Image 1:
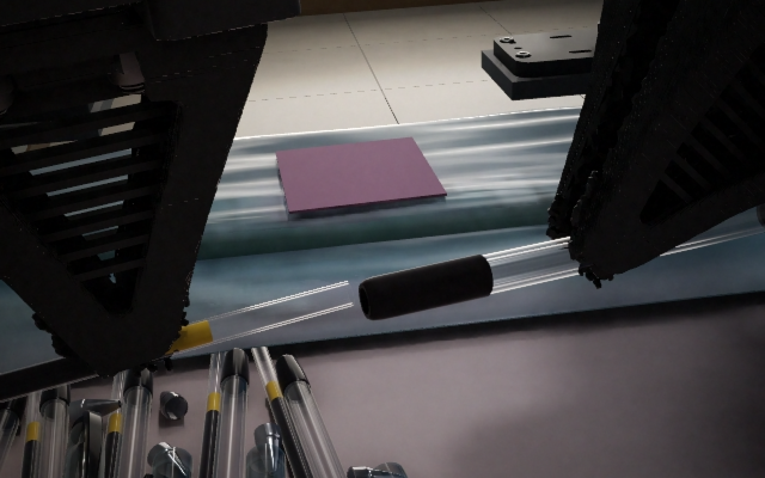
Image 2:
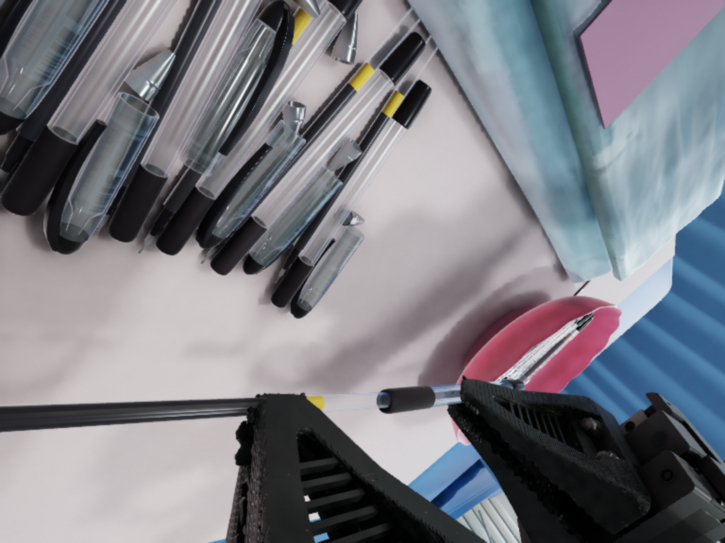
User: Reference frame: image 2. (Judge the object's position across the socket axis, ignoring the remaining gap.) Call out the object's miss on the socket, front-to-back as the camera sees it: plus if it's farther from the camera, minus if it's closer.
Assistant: -2.9 mm

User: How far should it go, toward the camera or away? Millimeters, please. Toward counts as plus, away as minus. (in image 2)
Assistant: -2.9 mm

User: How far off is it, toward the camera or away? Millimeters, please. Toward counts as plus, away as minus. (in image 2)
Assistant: +2.9 mm

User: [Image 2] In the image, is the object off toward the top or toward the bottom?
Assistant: Top

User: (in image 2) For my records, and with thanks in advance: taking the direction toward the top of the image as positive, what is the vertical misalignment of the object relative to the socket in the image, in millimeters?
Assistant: +0.6 mm

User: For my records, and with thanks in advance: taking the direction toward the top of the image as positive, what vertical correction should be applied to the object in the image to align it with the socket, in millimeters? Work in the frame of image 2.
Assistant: -0.6 mm
